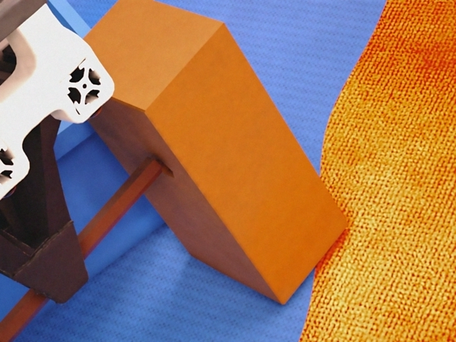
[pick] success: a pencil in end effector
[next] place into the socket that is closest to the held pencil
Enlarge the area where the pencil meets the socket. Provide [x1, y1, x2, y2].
[70, 110, 200, 240]
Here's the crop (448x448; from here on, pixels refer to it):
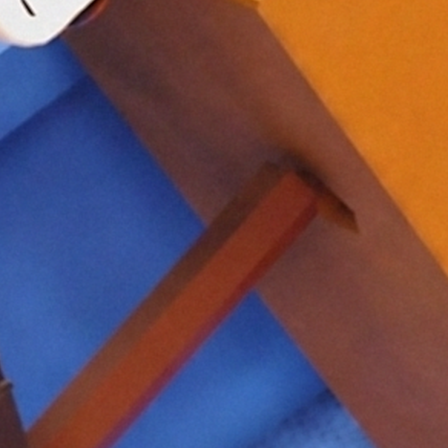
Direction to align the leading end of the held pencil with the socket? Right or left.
right
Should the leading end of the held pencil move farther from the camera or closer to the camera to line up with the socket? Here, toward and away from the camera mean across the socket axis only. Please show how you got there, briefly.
Leading end at [294, 184], socket at [320, 197]
Gap along the axis ≈ 2.3 mm
Pushed straight in, it lands at [310, 167]
Its miss has a component of 15.7 px closer to the camera
Scale that way ≈ 2.76 px/mm
Offset = 15.7 / 2.76 = 5.7 mm
So: farther
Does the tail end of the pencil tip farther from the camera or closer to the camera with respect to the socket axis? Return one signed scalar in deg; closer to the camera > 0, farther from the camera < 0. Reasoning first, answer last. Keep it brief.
If it were straight, the pencil would be seen about 75° from end-on
It's seen about 74° from end-on
Its tail end leans 75 - 74 = 1° closer to the camera, so its leading end points farther from the camera
So: 1
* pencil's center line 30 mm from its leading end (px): [86, 417]
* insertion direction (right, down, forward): [0.62, -0.73, 0.29]
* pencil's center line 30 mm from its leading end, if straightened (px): [87, 420]
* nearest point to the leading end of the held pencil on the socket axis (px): [305, 214]
